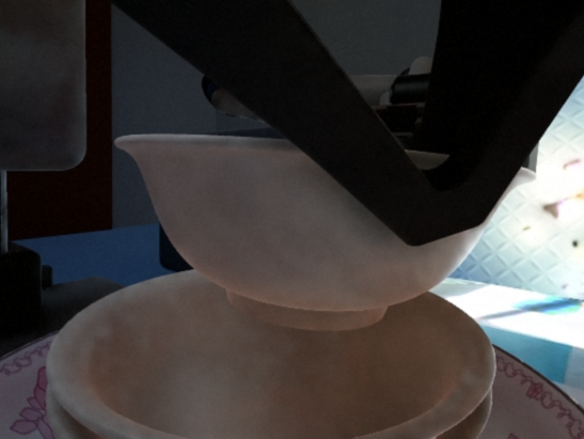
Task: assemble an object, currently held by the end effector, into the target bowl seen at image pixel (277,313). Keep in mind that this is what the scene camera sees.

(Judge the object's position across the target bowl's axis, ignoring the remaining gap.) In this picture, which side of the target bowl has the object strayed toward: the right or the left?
It has strayed toward the right.
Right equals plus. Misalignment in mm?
8.4 mm
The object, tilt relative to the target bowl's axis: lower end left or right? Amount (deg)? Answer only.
left, 4 degrees
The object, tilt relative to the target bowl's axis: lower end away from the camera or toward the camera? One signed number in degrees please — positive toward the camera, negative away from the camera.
1
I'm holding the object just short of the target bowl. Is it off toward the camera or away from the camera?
It's off away from the camera.
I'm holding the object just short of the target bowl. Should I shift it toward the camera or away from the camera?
I should shift it toward the camera.
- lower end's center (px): (305, 299)
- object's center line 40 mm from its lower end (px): (316, 171)
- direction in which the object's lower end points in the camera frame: [-0.09, 1.00, 0.01]
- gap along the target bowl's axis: 2.1 mm
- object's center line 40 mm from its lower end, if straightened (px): (306, 171)
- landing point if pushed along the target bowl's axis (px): (305, 306)
